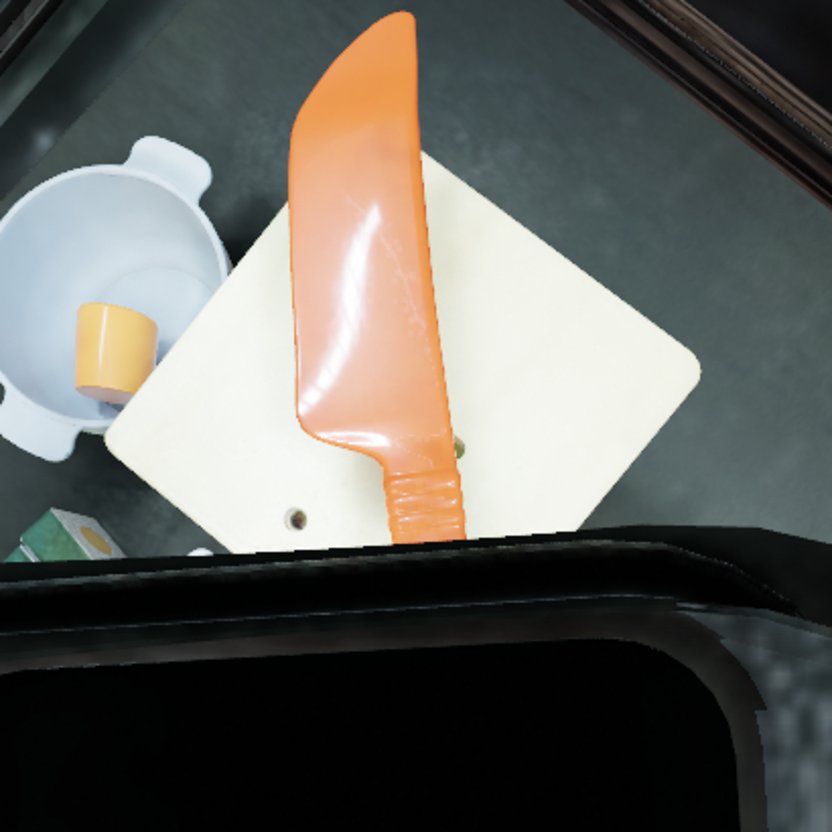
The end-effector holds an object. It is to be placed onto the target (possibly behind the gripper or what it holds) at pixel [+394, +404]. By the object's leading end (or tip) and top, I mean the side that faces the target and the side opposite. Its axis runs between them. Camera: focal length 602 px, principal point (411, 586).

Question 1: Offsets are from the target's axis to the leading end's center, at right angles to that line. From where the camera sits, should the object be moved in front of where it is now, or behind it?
behind
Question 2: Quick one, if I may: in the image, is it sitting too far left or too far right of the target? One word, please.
right
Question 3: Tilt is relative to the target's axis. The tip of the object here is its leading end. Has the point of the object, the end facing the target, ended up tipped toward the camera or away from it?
Away from it
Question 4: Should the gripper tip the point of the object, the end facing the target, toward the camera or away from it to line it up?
Toward the camera
